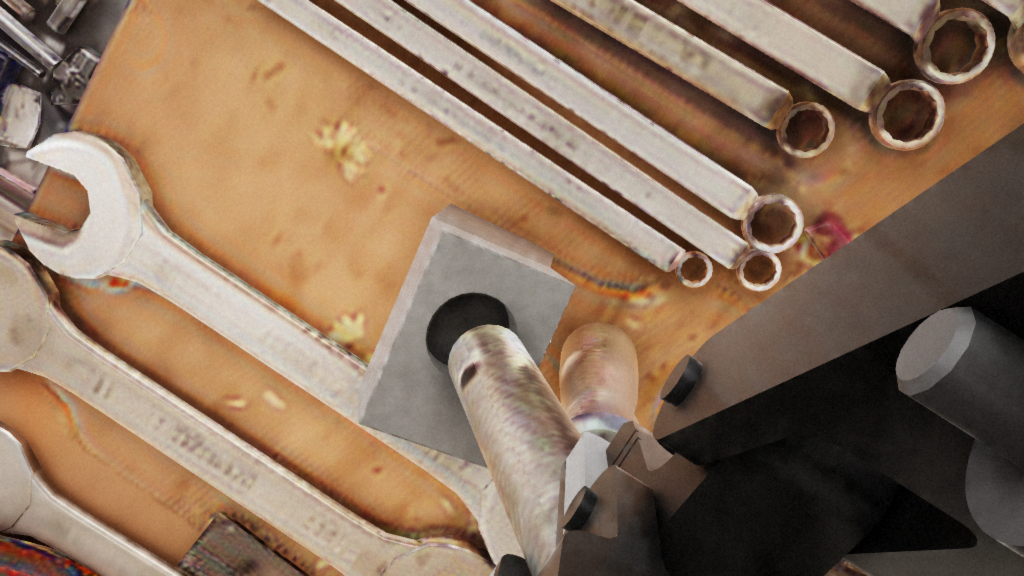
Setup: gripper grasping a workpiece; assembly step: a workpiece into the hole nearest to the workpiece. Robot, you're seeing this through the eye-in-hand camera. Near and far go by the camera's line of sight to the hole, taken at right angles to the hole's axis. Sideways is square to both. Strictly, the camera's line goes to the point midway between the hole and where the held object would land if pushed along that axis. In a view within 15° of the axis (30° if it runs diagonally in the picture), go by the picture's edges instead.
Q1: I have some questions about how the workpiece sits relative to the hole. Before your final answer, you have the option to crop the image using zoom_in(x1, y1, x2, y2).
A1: zoom_in(320, 230, 630, 540)
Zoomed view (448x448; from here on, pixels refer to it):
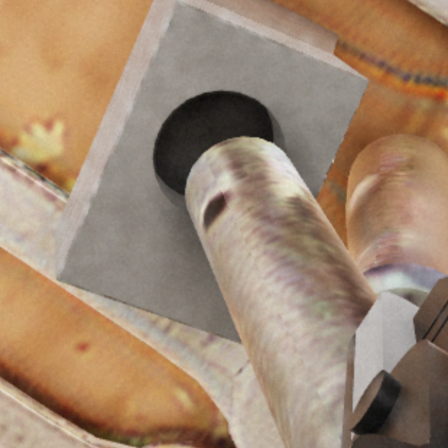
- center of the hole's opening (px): [220, 156]
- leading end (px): [241, 190]
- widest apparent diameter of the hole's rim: 136 px
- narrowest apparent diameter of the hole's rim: 128 px
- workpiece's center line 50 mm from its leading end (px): [315, 332]
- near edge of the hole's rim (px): [188, 99]
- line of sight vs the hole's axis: 17°
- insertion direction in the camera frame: [-0.19, -0.20, 0.96]
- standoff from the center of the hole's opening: 5.2 mm
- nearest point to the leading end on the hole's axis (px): [224, 164]
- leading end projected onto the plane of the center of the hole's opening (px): [236, 181]
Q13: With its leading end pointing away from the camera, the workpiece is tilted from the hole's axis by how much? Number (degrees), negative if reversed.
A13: -6
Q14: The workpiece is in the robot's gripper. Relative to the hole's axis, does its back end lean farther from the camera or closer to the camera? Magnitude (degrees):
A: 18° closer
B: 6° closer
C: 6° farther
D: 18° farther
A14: C
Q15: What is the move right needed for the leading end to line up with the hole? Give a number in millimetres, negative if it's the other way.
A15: -0.3
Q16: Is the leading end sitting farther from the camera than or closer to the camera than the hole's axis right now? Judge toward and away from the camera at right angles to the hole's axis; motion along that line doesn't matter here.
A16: farther
